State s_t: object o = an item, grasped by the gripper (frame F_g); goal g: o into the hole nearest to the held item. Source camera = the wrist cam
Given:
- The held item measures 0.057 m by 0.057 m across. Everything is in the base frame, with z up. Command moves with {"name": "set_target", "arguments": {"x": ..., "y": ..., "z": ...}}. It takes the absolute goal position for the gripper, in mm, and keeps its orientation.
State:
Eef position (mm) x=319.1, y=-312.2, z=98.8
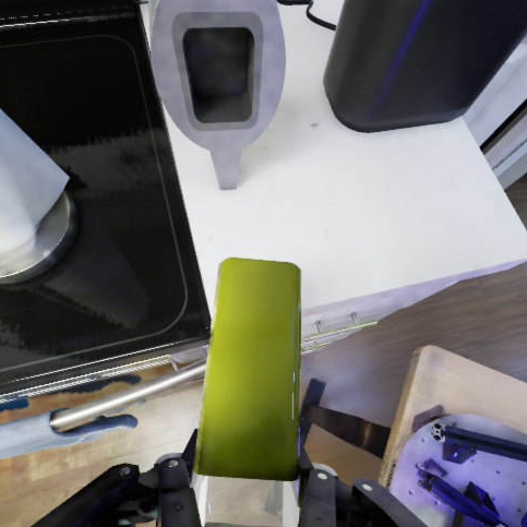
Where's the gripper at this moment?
x=319.1, y=-312.2, z=98.8
